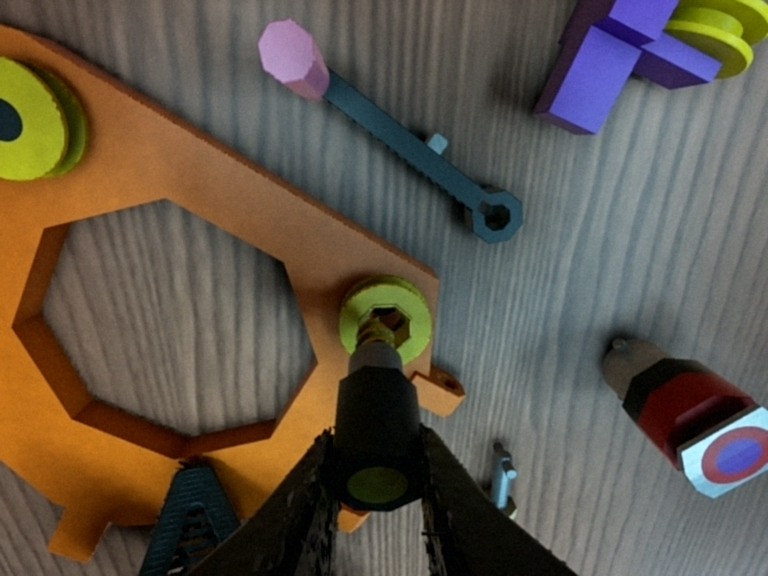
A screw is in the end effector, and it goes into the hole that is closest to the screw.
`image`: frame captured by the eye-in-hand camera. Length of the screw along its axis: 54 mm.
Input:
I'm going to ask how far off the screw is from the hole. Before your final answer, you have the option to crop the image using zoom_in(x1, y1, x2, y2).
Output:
zoom_in(240, 210, 460, 430)
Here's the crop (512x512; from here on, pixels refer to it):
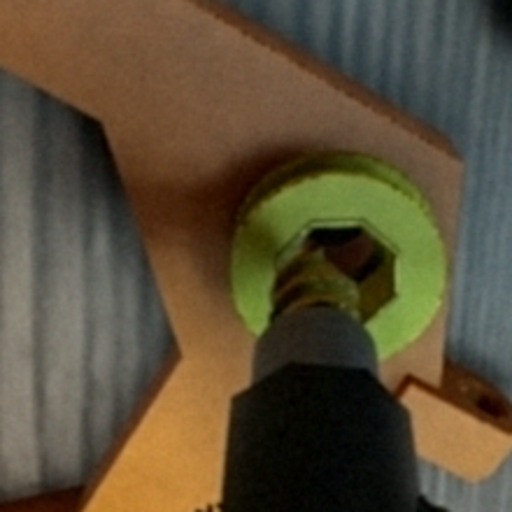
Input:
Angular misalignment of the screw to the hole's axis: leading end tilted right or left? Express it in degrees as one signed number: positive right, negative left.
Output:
1
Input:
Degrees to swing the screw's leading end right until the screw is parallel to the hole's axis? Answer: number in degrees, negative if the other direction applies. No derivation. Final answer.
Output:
-1
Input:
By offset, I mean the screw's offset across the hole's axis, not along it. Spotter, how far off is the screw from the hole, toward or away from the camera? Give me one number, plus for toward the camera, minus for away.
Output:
+5.9 mm
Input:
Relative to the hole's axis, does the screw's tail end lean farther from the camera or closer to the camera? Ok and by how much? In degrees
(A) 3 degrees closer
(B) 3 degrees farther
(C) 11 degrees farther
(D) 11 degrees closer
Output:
C
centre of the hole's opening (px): x=338, y=277
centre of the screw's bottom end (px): x=313, y=280
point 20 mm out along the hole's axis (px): x=345, y=344
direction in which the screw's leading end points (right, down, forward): [-0.03, -0.52, 0.85]
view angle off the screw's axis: 38 degrees
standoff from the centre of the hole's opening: 12.0 mm
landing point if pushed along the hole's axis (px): x=311, y=245
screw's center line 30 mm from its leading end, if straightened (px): x=319, y=405
